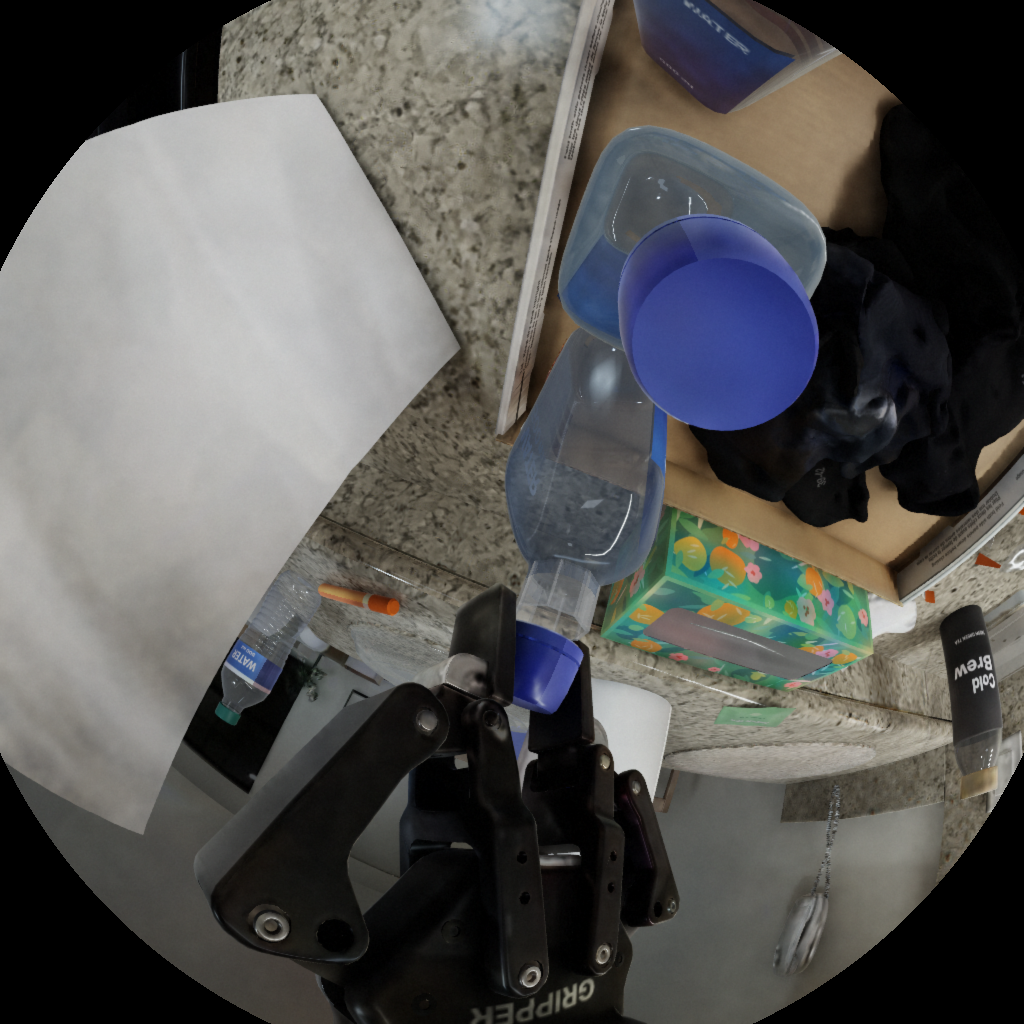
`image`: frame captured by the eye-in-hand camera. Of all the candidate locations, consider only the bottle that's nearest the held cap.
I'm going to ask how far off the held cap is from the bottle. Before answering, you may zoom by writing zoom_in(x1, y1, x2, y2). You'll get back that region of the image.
zoom_in(410, 540, 590, 720)
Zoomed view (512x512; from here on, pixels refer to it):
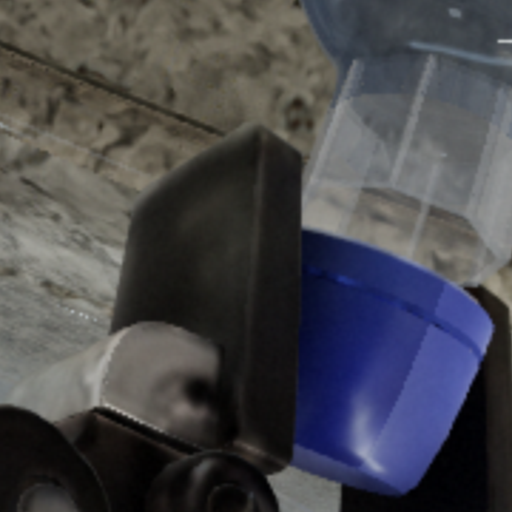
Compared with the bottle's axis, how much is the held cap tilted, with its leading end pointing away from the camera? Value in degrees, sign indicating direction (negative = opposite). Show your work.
If it were straight, the held cap would be seen about 68° from end-on
It's seen about 75° from end-on
Its back end leans 75 - 68 = 7° farther from the camera, so its leading end points closer to the camera
=> -7
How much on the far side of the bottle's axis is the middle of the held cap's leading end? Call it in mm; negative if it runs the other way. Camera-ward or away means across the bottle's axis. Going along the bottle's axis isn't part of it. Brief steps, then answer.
Leading end at x=361, y=280, bottle at x=397, y=237
Gap along the axis ≈ 5.8 mm
Pushed straight on, it lands at x=376, y=236
Its miss has a component of 5.4 px farther from the camera
Scale that way ≈ 3.57 px/mm
Offset = 5.4 / 3.57 = 1.5 mm
=> 1.5
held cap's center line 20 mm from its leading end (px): x=297, y=443
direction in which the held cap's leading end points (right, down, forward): [0.37, -0.78, 0.52]
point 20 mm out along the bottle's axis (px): x=343, y=396
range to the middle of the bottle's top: 12.8 cm
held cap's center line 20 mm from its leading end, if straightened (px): x=304, y=442
